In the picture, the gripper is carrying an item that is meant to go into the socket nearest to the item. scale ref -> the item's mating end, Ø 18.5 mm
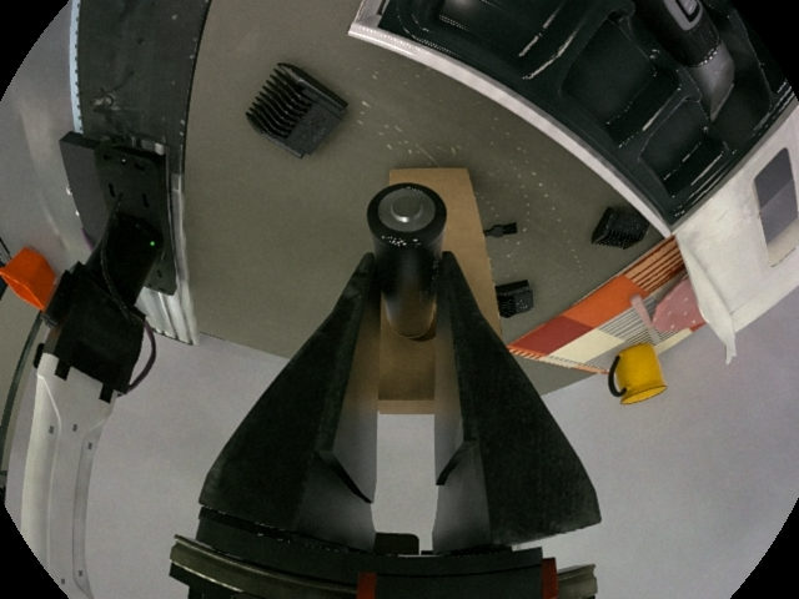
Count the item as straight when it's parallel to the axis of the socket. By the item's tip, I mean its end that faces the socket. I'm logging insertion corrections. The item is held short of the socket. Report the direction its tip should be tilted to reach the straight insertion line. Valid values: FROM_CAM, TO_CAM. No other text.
TO_CAM
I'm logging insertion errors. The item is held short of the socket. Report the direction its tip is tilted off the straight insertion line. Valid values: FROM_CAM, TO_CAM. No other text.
FROM_CAM
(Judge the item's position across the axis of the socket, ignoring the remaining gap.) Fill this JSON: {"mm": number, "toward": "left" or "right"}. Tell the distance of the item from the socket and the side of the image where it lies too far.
{"mm": 4, "toward": "left"}
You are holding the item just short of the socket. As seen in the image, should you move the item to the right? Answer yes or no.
Yes
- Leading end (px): (410, 317)
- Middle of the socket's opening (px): (420, 320)
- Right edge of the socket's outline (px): (444, 318)
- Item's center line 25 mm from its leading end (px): (409, 291)
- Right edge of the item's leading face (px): (432, 316)
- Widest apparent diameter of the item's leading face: 44 px
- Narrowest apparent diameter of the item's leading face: 41 px
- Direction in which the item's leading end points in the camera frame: [0.04, 0.40, 0.91]
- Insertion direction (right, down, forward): [0.07, 0.56, 0.82]
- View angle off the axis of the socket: 30°
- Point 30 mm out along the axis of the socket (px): (419, 275)
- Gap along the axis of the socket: 2 mm
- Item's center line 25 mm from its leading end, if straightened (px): (407, 280)
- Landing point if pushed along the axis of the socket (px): (410, 319)
